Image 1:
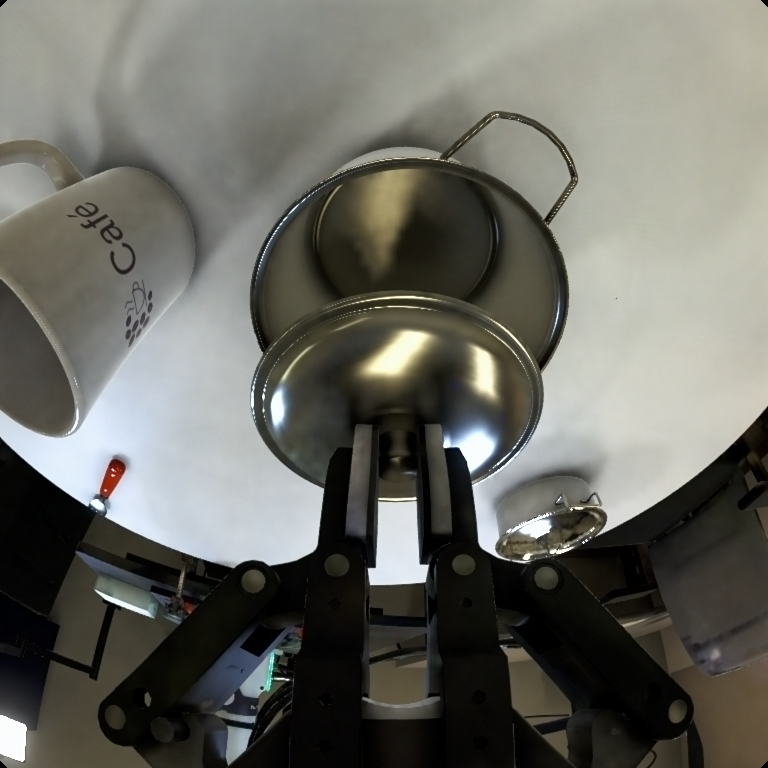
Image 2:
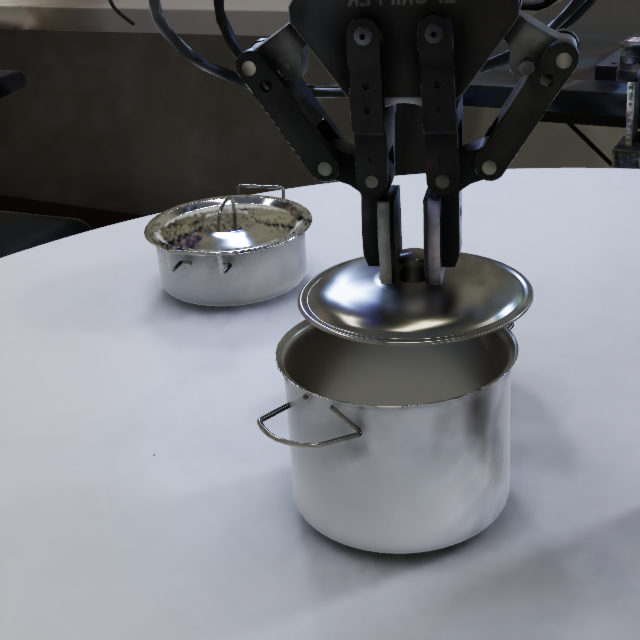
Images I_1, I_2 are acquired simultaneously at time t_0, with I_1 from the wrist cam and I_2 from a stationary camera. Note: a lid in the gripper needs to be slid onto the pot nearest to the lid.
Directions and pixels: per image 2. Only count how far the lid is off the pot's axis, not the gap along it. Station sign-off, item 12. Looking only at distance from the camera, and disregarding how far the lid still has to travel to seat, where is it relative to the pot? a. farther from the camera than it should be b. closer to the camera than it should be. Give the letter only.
a
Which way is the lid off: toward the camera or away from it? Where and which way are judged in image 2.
Away from the camera, 31.7 mm.
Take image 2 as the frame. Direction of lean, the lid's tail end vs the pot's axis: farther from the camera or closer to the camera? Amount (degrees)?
0°
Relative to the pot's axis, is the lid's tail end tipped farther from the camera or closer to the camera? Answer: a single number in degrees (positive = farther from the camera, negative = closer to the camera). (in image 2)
0
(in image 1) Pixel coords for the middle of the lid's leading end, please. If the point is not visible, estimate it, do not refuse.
(397, 424)
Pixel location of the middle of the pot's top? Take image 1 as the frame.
(411, 326)
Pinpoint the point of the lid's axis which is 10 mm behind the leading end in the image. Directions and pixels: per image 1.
(398, 448)
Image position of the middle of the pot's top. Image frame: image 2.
(395, 347)
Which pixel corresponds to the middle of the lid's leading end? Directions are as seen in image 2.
(414, 294)
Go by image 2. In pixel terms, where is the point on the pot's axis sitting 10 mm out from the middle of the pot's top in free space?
(394, 324)
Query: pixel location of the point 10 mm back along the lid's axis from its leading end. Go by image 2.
(413, 272)
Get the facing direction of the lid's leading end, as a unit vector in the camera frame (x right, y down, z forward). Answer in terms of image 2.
[0.07, 0.91, 0.41]
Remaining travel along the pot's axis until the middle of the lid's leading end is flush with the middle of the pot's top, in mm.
8.4 mm
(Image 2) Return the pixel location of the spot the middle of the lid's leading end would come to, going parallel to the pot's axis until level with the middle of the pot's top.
(414, 313)
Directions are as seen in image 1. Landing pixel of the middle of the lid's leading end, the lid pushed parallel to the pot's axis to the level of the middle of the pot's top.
(397, 406)
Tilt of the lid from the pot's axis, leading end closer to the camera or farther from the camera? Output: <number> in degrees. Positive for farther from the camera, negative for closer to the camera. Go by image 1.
0
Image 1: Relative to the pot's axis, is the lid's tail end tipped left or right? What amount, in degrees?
1° right
